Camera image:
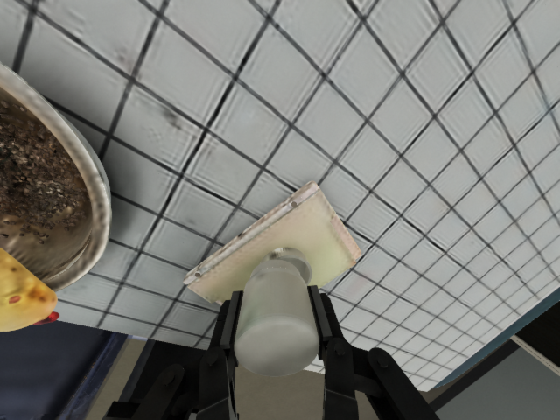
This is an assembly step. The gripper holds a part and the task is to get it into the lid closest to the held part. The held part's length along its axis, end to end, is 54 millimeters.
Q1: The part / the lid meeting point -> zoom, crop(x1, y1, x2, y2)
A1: crop(190, 230, 330, 370)
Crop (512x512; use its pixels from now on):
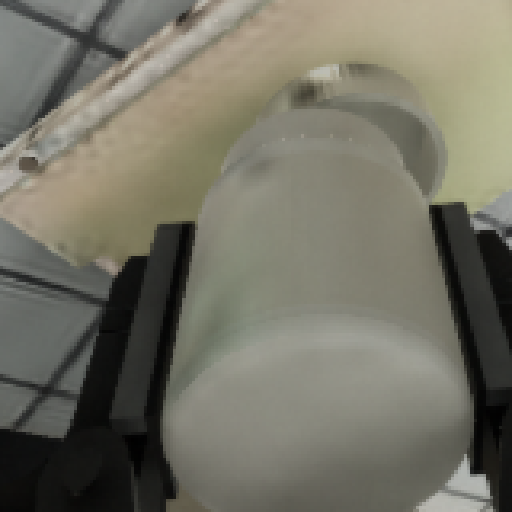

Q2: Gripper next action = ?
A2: Swing the part's rear end 7.2 degrees to the right and 2.9 degrees further from the camera, pivoting on its leading end. Move the part 9 mm to the right and 5 mm further from the camera. Then slide it straight in.

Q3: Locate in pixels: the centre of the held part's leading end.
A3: (313,185)

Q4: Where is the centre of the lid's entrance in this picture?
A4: (352,175)

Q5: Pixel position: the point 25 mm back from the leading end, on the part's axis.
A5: (315,280)

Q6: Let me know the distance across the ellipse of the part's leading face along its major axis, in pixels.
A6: 185

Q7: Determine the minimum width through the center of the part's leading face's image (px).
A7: 147

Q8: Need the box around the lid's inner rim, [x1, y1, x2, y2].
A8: [262, 100, 438, 244]

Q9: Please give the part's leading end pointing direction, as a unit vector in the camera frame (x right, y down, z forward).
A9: [-0.04, -0.35, 0.93]

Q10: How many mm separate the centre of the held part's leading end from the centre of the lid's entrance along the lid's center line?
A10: 5 mm

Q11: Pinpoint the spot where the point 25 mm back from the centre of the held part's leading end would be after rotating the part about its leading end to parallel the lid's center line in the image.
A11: (332,281)

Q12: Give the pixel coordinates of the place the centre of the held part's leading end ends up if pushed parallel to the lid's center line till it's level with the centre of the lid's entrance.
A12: (310,169)
